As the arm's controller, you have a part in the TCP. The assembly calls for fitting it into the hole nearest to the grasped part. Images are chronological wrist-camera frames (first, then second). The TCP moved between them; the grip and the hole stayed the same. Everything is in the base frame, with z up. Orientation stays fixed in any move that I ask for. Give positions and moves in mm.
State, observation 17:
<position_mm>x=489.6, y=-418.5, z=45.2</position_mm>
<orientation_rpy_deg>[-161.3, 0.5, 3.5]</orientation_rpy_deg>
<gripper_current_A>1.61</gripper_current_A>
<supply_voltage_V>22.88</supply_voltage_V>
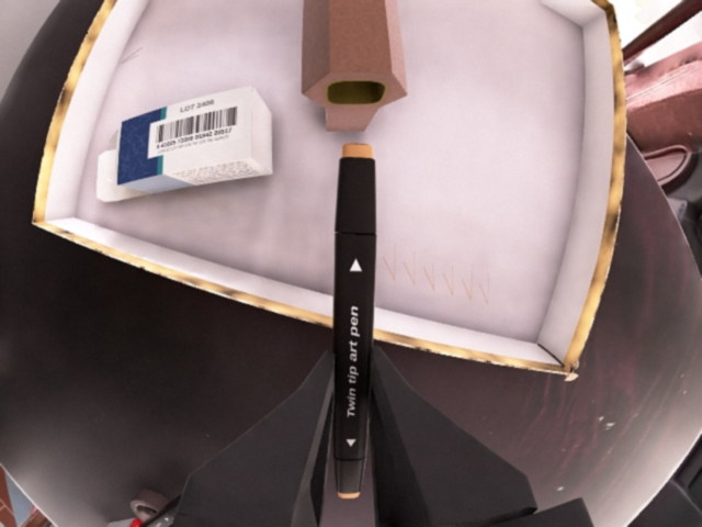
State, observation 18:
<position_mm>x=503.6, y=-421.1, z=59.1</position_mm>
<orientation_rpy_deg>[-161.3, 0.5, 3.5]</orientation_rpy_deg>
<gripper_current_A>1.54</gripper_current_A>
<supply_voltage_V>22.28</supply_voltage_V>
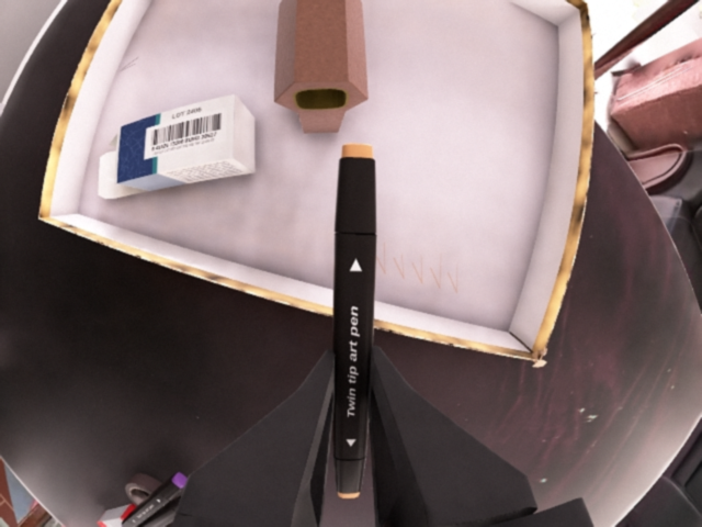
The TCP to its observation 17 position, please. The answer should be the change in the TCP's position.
x=-14.0, y=2.6, z=-13.9
